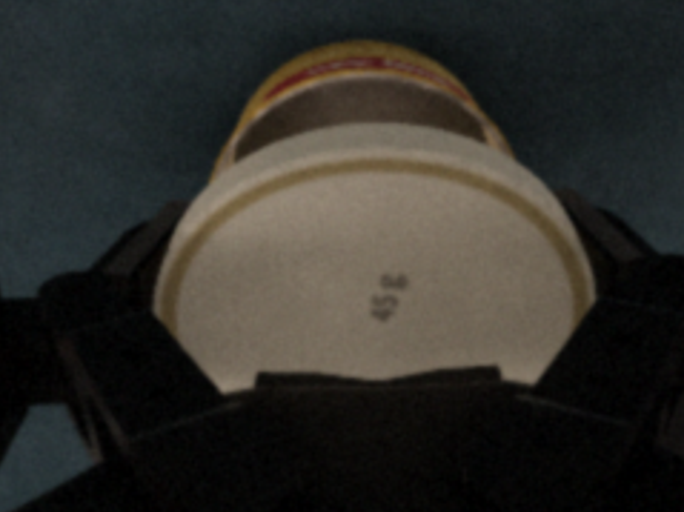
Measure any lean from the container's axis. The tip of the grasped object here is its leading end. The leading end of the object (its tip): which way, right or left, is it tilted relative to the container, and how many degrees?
Right, 2°
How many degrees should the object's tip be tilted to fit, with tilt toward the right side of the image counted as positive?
-2°
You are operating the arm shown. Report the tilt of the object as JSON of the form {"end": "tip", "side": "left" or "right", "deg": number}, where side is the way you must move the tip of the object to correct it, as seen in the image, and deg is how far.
{"end": "tip", "side": "left", "deg": 2}
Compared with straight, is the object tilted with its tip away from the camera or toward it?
It's tilted with its tip toward the camera.
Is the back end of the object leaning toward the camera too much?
No
